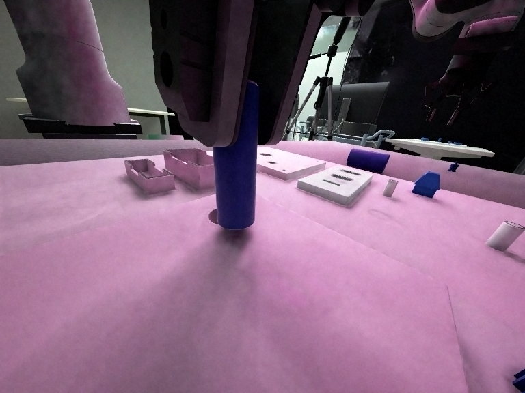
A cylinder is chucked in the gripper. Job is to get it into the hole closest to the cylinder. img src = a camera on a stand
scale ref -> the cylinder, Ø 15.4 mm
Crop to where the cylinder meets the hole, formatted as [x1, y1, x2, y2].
[130, 130, 330, 330]
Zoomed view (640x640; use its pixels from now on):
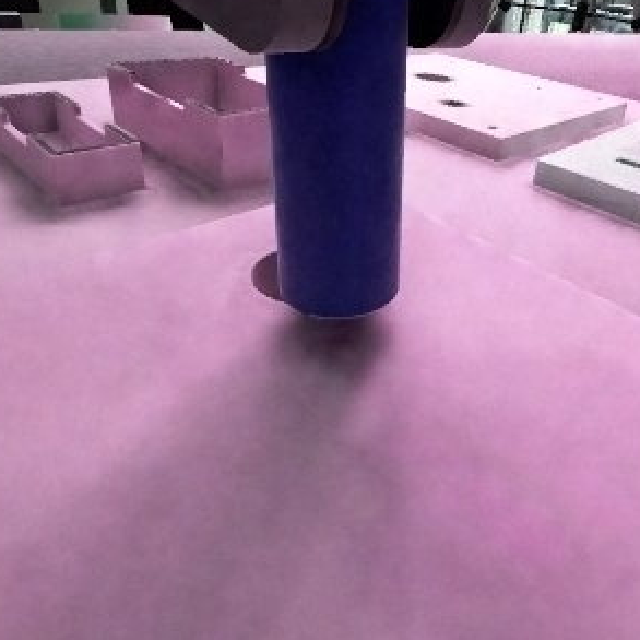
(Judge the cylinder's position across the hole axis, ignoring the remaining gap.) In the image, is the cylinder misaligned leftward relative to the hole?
No
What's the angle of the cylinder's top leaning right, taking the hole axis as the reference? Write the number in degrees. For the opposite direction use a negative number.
-3
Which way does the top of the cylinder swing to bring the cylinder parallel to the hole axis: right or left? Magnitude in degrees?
right, 3°
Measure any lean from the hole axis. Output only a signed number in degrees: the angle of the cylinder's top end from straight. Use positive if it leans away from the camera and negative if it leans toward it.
4
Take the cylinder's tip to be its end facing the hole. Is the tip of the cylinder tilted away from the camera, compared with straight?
No
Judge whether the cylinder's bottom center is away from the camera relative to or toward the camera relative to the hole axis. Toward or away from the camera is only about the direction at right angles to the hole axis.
toward
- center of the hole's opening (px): (307, 271)
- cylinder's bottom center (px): (340, 289)
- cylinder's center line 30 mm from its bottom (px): (337, 51)
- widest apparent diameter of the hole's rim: 109 px
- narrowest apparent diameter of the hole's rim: 58 px
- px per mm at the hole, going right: 6.8
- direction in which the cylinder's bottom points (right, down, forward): [-0.05, 0.93, 0.37]
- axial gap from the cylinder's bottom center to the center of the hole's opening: 4.1 mm
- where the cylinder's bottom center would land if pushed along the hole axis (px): (339, 315)
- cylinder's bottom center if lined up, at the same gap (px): (308, 248)
